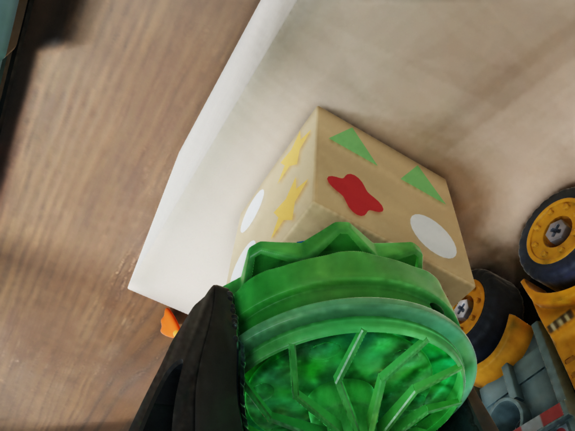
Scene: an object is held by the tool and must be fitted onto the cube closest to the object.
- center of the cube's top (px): (341, 307)
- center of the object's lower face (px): (322, 308)
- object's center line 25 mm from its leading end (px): (344, 415)
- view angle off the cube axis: 46.6 deg
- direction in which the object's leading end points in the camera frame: [-0.11, -0.64, 0.76]
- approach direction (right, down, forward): [0.06, -0.61, 0.79]
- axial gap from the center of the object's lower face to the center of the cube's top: 21.8 mm
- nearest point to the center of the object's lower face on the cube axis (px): (343, 375)
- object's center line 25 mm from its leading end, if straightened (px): (320, 412)
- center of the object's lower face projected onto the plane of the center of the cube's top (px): (323, 242)
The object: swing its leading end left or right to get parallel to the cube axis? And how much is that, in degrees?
right, 9.7 deg
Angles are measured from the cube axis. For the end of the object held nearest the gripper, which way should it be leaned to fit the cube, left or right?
left
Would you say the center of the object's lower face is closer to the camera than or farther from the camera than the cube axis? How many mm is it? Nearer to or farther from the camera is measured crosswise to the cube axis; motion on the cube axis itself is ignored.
closer, 22.3 mm
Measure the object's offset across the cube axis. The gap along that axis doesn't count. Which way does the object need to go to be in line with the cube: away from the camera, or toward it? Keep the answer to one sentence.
It needs to go away from the camera.
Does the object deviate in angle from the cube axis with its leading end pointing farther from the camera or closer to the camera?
closer
